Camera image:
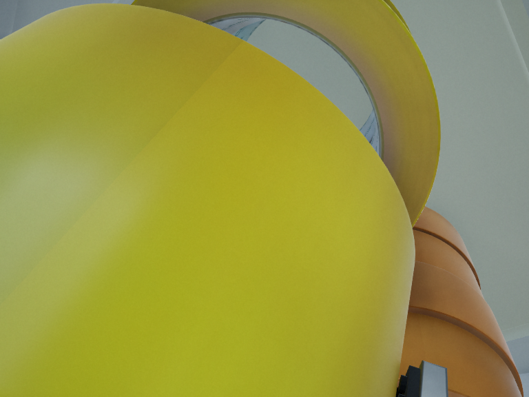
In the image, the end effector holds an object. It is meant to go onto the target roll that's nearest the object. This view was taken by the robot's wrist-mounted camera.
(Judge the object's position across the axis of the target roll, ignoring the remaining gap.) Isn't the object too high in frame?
No
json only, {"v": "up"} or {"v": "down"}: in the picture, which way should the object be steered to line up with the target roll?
{"v": "up"}
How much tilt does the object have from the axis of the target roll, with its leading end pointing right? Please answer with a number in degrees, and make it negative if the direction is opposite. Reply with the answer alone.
8.6
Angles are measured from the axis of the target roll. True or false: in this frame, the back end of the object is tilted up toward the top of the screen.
False
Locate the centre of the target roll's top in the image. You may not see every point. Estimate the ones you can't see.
(251, 152)
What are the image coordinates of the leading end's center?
(191, 224)
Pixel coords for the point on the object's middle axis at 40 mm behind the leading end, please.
(106, 352)
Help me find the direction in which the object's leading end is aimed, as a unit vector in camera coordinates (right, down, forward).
[0.36, -0.68, 0.64]
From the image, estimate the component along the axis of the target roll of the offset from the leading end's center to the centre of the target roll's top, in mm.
30.8 mm
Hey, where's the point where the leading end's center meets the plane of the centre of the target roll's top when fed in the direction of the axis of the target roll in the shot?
(225, 184)
